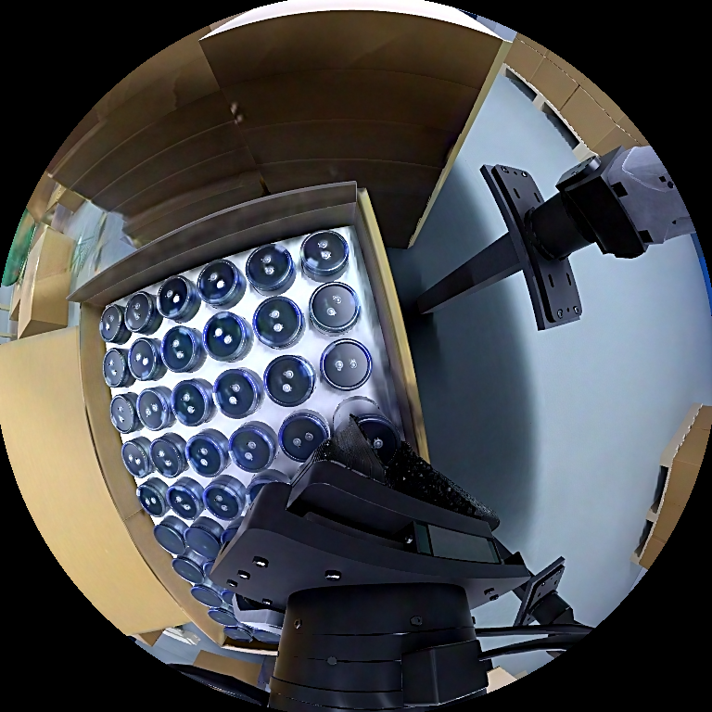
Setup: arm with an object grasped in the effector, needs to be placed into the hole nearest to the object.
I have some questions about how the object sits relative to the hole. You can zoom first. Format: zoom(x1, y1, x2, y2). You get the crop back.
zoom(290, 360, 390, 460)
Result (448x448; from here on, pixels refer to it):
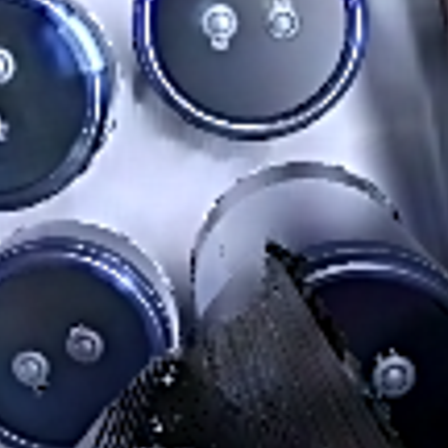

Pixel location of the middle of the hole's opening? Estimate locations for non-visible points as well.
[301, 269]

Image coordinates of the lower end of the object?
[304, 284]

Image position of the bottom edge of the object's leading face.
[303, 385]

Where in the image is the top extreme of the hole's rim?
[302, 161]

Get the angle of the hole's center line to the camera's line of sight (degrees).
14.6 deg

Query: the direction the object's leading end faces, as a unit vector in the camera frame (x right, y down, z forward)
[-0.14, -0.03, 0.99]

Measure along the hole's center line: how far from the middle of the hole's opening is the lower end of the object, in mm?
Hard to tell when looking along the axis: probably 0 to 16 mm. A side view would help.

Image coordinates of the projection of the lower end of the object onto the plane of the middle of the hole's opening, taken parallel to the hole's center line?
[298, 272]

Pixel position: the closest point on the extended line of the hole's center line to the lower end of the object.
[307, 280]
